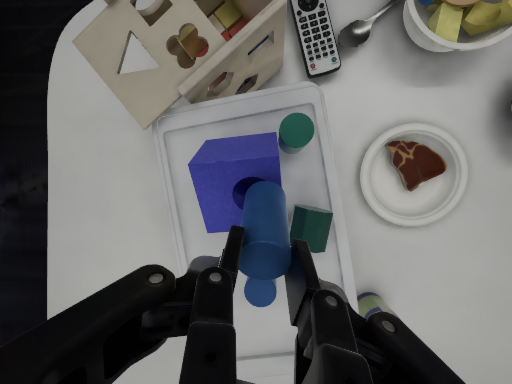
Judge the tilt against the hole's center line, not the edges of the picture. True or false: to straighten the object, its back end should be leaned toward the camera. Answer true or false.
true

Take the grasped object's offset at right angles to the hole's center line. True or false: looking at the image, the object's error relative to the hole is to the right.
True
